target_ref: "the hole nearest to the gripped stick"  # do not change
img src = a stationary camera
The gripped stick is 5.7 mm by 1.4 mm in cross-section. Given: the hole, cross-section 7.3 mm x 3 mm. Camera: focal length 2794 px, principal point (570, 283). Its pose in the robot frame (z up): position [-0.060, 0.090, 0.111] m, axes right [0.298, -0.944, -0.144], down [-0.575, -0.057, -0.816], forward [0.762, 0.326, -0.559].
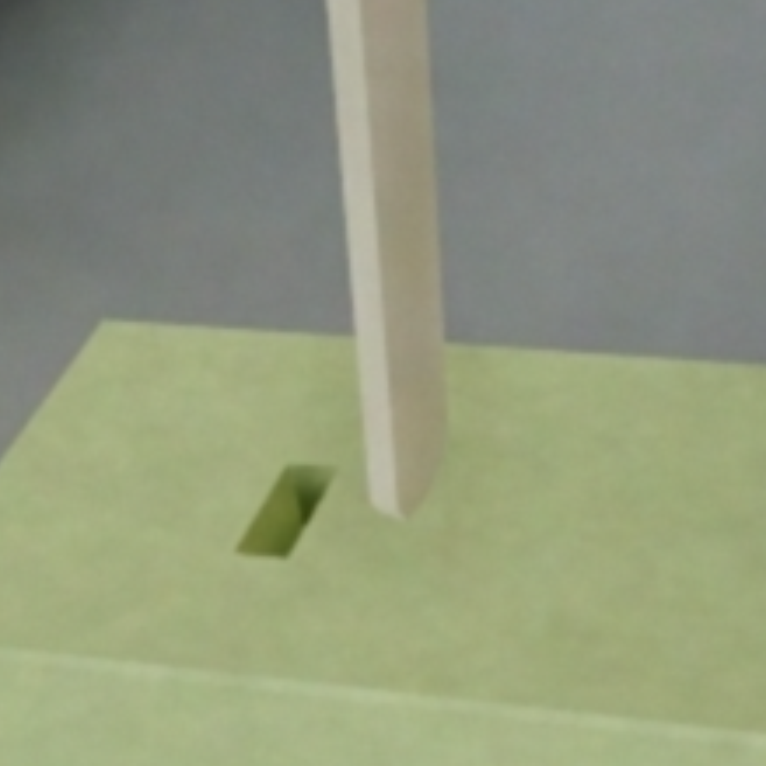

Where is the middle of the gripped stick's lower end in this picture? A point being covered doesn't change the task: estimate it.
(412, 495)
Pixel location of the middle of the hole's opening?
(287, 509)
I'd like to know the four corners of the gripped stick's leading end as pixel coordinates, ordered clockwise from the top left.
(419, 455), (446, 464), (404, 536), (377, 527)
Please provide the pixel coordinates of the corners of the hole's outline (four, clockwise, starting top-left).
(287, 462), (339, 467), (287, 558), (233, 553)
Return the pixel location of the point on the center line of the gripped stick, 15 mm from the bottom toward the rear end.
(396, 275)
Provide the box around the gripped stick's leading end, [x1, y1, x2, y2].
[377, 455, 446, 536]
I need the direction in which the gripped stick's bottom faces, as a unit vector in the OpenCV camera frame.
[0.00, 0.70, 0.72]
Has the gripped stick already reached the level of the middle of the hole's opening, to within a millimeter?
No
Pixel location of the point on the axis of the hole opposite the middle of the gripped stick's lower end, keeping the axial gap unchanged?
(266, 429)
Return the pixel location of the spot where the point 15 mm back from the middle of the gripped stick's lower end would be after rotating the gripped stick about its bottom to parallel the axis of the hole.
(353, 235)
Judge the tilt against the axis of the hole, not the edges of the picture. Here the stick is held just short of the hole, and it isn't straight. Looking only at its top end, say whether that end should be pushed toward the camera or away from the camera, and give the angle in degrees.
Away from the camera, 13°
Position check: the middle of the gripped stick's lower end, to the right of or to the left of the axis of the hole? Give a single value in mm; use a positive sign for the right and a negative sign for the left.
6
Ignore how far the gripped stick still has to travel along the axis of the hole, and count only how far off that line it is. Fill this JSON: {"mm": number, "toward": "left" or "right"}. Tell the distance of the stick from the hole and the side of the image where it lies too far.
{"mm": 6, "toward": "right"}
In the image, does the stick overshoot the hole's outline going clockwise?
Yes.
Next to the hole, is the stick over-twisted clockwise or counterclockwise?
clockwise
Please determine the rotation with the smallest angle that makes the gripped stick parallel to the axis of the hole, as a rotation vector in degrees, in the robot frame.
[-11, 9, 0]
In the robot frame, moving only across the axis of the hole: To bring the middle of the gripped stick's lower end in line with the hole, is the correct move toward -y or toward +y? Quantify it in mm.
9 mm +y
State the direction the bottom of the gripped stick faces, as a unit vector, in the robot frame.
[0.15, 0.19, -0.97]
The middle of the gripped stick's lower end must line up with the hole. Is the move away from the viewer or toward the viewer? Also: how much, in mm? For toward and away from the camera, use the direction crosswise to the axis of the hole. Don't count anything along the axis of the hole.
8 mm away
